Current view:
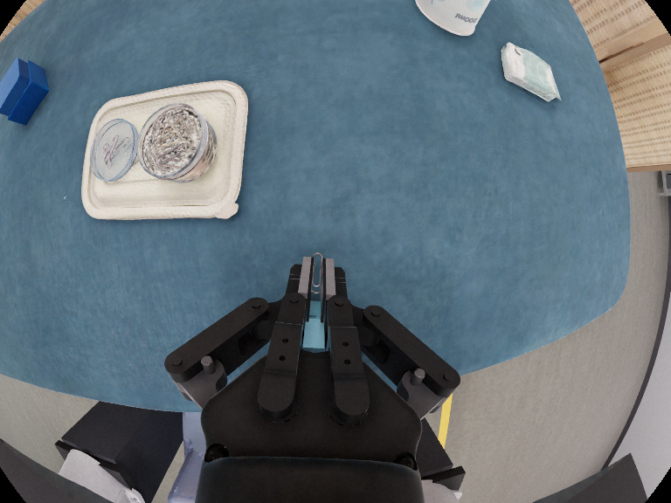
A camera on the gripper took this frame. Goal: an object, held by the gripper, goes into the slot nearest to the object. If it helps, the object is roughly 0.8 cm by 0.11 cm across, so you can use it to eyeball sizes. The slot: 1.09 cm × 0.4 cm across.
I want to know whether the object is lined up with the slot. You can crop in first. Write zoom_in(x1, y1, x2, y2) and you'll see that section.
zoom_in(260, 240, 360, 340)
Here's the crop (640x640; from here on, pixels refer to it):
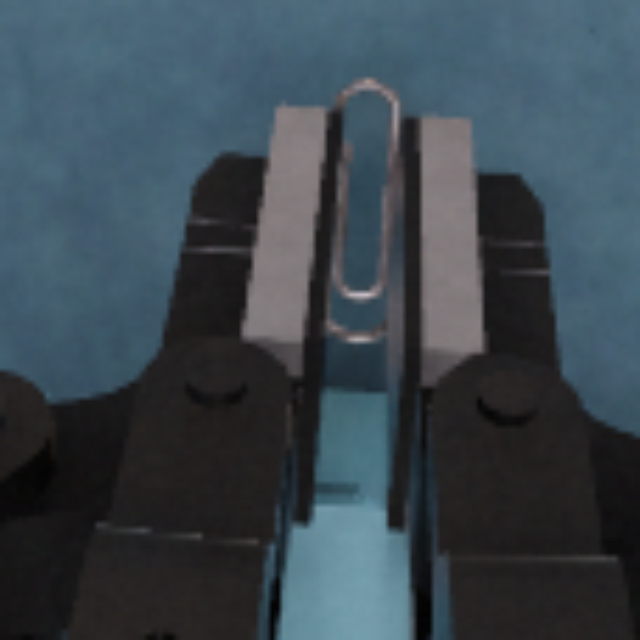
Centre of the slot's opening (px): (346,490)
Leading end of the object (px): (356,342)
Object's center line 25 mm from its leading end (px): (371,111)
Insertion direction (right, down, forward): [-0.08, 0.99, 0.09]
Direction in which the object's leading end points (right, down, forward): [-0.08, 0.98, 0.20]
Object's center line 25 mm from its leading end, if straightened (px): (372,107)
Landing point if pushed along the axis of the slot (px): (345,503)
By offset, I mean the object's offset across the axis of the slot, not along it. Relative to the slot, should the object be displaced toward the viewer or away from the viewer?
Away from the viewer
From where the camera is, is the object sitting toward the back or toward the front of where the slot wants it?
front
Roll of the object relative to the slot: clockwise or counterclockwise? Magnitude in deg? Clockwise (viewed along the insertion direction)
Can't tell exactly from this view: somewhere between 9° clockwise and 26° counterclockwise. A closer look or another angle would help.
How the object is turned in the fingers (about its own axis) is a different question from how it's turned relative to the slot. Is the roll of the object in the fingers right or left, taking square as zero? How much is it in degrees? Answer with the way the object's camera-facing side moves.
Hard to tell from this view: probably between 27° left and 8° right. A closer look or another angle would help.
